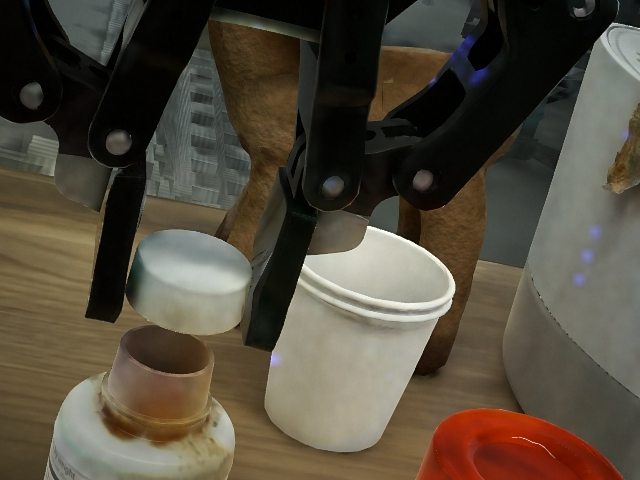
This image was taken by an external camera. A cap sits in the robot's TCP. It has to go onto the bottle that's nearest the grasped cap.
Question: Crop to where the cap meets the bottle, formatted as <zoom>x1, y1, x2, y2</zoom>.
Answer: <zoom>40, 180, 260, 400</zoom>
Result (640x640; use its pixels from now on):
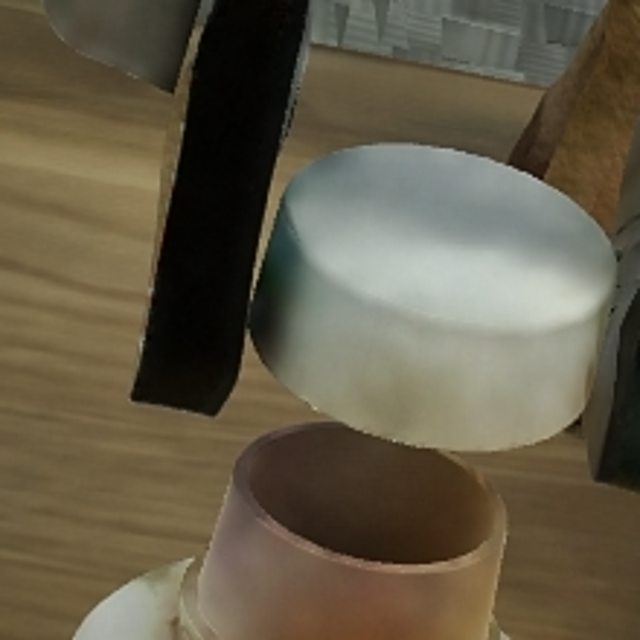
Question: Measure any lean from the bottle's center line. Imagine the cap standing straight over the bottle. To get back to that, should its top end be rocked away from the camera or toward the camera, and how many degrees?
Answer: Away from the camera, 3 degrees.
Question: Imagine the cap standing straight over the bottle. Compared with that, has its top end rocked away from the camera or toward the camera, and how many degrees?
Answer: Toward the camera, 3 degrees.
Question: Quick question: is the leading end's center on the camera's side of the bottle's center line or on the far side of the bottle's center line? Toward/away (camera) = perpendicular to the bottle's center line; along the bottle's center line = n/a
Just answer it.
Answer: camera's side
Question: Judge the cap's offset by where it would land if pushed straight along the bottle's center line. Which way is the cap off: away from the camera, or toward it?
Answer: toward
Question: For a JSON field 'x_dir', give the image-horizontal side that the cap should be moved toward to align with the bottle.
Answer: left
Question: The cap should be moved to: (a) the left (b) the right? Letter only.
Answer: a
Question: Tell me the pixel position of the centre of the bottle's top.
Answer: (372, 493)
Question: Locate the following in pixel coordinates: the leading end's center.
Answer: (419, 355)
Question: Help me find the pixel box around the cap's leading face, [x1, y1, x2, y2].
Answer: [246, 261, 588, 456]
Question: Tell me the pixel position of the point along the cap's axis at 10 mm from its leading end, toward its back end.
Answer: (447, 245)
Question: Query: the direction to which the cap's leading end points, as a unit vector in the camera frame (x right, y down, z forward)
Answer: [-0.27, 0.86, 0.44]
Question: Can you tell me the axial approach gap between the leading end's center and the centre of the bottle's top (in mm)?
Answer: 13.8
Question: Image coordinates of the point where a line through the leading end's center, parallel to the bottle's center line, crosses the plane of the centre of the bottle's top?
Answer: (381, 505)
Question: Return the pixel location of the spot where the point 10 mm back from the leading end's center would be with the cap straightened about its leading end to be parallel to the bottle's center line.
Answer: (447, 242)
